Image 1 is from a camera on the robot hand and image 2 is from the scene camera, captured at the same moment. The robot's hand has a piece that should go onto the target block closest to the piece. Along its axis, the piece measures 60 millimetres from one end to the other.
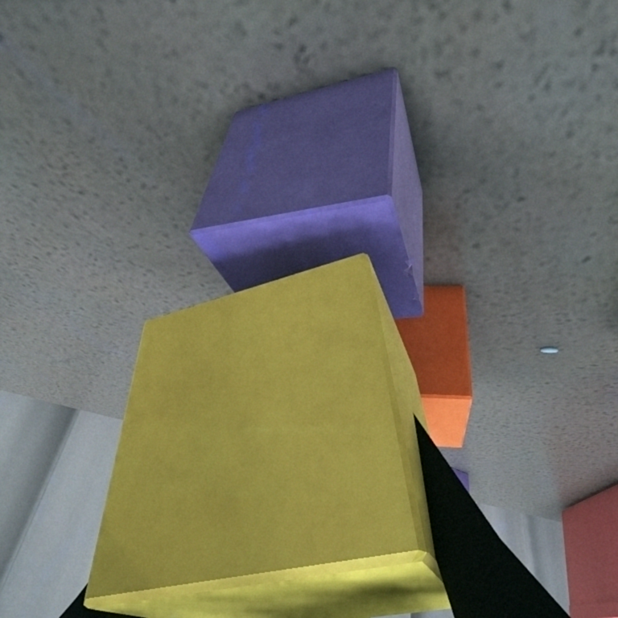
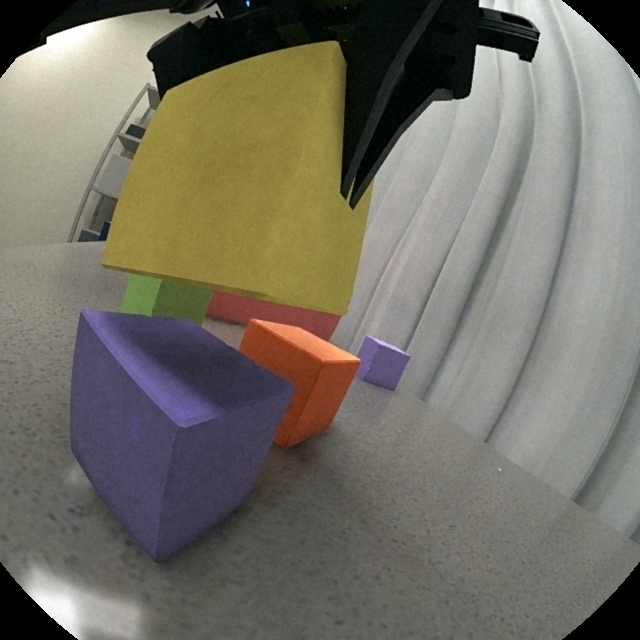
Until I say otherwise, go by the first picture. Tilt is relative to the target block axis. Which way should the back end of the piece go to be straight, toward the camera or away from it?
Away from the camera, by 6°.
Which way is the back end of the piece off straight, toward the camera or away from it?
Toward the camera, by 6°.
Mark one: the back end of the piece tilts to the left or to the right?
right
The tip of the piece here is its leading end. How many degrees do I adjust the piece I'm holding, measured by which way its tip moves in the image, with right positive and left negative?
10°
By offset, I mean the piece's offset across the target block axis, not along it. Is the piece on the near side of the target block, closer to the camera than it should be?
No
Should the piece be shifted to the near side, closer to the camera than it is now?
Yes
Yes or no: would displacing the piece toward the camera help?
Yes
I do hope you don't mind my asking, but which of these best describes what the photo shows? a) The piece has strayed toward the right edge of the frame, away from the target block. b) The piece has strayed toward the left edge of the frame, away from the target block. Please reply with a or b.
b
